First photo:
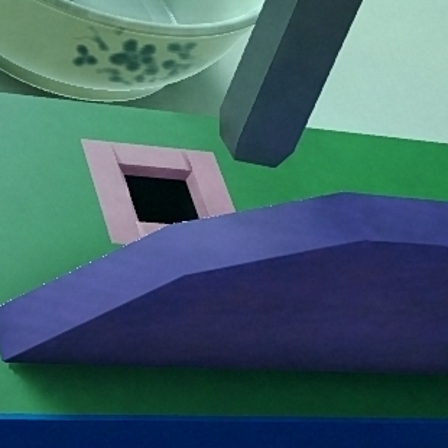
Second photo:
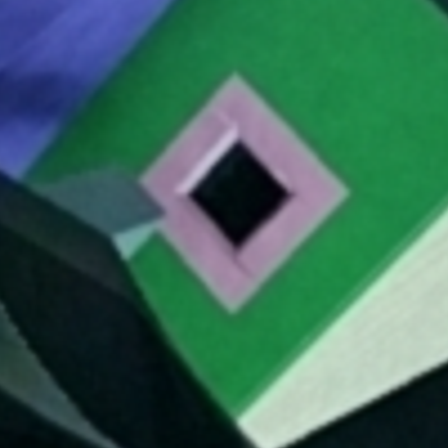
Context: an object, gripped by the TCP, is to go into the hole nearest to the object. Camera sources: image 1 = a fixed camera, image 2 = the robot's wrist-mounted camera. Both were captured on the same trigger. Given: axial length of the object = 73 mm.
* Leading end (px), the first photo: x=247, y=152
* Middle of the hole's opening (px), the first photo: x=165, y=195
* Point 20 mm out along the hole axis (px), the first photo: x=206, y=101
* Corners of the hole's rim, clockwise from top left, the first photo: x=120, y=165, x=190, y=172, x=209, y=224, x=138, y=219
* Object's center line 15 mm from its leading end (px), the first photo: x=283, y=69
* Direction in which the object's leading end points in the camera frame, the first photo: [-0.37, 0.78, 0.50]
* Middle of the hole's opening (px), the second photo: x=233, y=192
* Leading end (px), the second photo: x=131, y=209
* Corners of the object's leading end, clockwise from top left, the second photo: x=129, y=166, x=172, y=211, x=133, y=253, x=91, y=208
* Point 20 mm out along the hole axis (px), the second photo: x=167, y=184
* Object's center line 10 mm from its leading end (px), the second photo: x=99, y=221
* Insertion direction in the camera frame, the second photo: [0.57, 0.09, 0.81]
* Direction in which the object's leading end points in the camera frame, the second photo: [0.51, -0.11, 0.86]
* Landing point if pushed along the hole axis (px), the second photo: x=178, y=214
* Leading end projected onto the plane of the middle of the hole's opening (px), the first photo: x=217, y=215
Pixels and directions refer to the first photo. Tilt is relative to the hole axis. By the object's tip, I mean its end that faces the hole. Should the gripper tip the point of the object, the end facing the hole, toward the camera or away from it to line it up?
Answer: Away from it
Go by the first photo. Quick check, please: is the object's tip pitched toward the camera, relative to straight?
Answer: Yes
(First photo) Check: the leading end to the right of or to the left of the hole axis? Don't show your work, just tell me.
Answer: Right
